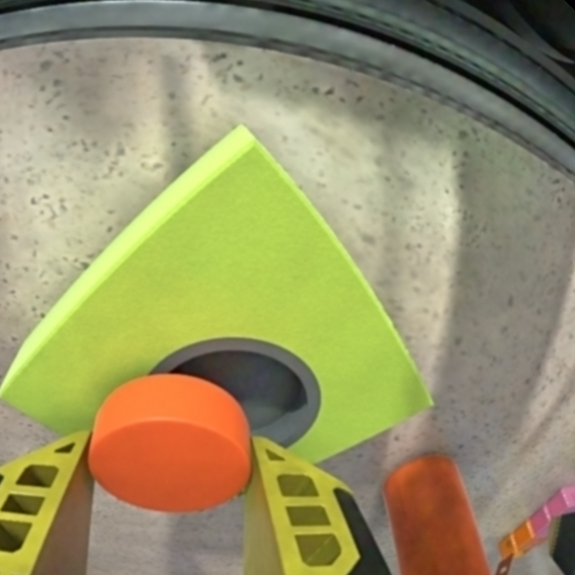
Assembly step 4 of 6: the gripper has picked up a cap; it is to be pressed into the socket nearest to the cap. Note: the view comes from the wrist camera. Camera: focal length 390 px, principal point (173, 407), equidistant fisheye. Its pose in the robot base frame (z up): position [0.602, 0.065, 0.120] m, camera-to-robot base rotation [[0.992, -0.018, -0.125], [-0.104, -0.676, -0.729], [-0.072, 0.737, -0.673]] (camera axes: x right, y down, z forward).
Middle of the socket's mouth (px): (230, 410)
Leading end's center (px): (172, 429)
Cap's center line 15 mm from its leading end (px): (169, 466)
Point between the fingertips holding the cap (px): (171, 441)
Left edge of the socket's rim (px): (153, 408)
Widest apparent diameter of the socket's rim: 155 px
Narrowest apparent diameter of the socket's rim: 105 px
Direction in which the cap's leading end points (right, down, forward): [0.06, -0.72, 0.69]
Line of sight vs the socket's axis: 48 deg
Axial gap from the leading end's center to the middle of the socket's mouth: 5 mm
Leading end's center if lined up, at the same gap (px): (230, 421)
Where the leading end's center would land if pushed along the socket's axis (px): (173, 419)
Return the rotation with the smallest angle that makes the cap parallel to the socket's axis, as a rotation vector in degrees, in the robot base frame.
[1, -1, 0]
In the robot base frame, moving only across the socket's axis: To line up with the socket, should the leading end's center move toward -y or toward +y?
+y
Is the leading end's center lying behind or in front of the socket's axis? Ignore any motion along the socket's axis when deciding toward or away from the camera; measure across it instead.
Behind
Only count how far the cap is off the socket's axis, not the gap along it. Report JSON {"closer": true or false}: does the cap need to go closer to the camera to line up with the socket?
{"closer": true}
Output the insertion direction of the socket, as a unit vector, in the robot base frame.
[0.00, 0.00, -1.00]
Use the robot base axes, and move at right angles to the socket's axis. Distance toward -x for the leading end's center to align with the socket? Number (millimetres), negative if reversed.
-20
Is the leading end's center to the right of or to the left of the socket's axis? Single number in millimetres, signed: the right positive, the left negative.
-19
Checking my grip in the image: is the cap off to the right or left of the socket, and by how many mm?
Left, 19 mm
